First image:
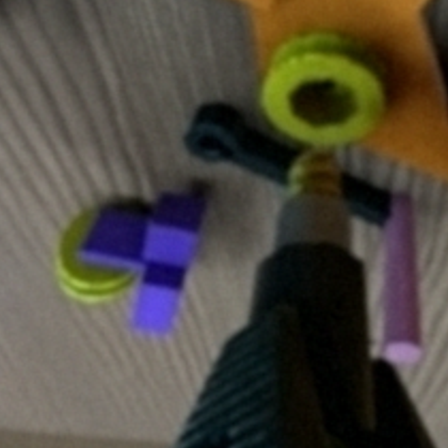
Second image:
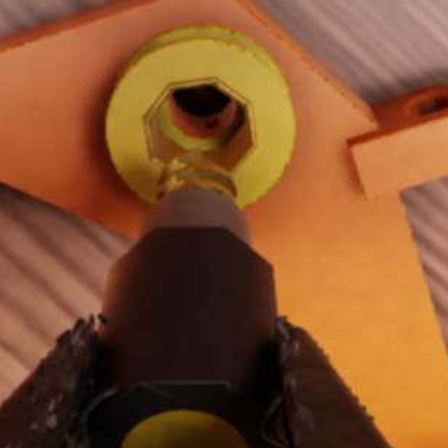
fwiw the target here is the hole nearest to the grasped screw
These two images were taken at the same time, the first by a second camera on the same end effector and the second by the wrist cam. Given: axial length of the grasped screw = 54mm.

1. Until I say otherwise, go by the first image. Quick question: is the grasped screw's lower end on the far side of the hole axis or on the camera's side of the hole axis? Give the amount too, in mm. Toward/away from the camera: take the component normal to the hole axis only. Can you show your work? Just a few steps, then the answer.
The first image: leading end at (315, 162), hole at (322, 104)
The second image: leading end at (197, 178), hole at (200, 132)
Let g be the gap along the axis, d the offset away from the first image's camera, and s the offset to the right in the first image
s ≈ 0.4 mm
In the first image it looks 13.8 mm out along the axis: 0.72 g + 0.69 d = 13.8
In the second image it looks 7.2 mm out along the axis: 0.36 g - 0.71 d + 0.61 s = 7.2
Solving: g = 19.2 mm, d = -0.1 mm
=> 0.1 mm to the camera's side
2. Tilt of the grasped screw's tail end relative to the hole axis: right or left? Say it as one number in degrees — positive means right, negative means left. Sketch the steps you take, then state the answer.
Leading end at (315, 162)
30 mm back along its center line: (311, 287)
If it were straight, that would be at (296, 294)
The difference has a component of 13.1 px right
At about 5.28 px/mm, that's 13.1 / 5.28 = 2.5 mm
Its tail end leans asin(2.5 / 30) = 5° that way, so its leading end points left
=> 5
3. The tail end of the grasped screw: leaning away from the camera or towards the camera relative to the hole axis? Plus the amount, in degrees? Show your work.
Leading end at (315, 162)
30 mm back along its center line: (311, 287)
If it were straight, that would be at (296, 294)
The difference has a component of 7.3 px towards the camera
At about 2.69 px/mm, that's 7.3 / 2.69 = 2.7 mm
Its tail end leans asin(2.7 / 30) = 5° that way, so its leading end points away from the camera
=> 5 deg towards
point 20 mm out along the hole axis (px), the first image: (313, 165)
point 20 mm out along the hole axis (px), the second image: (198, 179)
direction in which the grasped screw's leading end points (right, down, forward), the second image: [0.00, -0.41, 0.91]
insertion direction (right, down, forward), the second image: [-0.01, -0.30, 0.95]
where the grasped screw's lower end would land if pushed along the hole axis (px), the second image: (198, 134)
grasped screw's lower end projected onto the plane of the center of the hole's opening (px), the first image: (324, 104)
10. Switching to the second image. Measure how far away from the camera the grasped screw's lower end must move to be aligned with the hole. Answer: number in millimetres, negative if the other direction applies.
-0.3
